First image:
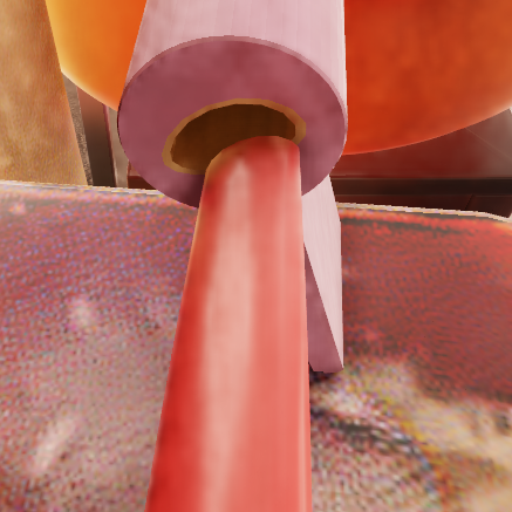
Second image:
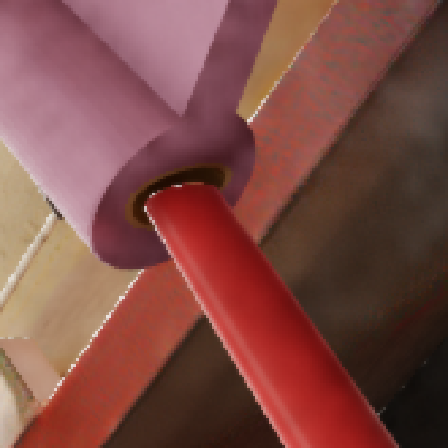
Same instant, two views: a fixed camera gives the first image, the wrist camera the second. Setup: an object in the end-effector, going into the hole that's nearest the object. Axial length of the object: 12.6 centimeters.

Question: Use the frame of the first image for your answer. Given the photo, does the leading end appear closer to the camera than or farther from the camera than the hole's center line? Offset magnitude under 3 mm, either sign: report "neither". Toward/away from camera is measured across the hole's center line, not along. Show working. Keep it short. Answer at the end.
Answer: The first image: leading end at (250, 155), hole at (228, 138)
The second image: leading end at (177, 195), hole at (179, 196)
Let g be the gap along the axis, d the offset away from the first image's camera, and s the offset to the right in the first image
s ≈ 3.5 mm
In the first image it looks 2.1 mm out along the axis: 0.67 g + 0.74 d - 0.02 s = 2.1
In the second image it looks -0.4 mm out along the axis: 0.84 g - 0.18 d - 0.51 s = -0.4
Solving: g = 1.9 mm, d = 1.2 mm
=> neither
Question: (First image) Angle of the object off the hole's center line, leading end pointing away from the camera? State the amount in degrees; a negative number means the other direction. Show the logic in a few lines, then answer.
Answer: If it were straight, the object would be seen about 44° from end-on
It's seen about 35° from end-on
Its tail end leans 44 - 35 = 9° closer to the camera, so its leading end points farther from the camera
=> 9
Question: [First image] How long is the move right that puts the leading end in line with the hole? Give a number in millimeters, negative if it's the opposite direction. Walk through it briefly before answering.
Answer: Leading end at (250, 155), hole at (228, 138)
Gap along the axis ≈ 1.9 mm
Pushed straight in, it lands at (251, 146)
Its miss has a component of 23.5 px right
Scale that way ≈ 6.78 px/mm
Offset = 23.5 / 6.78 = 3.5 mm
=> -3.5
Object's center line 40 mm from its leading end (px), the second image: (314, 401)
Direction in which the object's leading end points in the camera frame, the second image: [-0.55, -0.75, 0.38]
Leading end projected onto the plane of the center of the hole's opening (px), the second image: (170, 187)
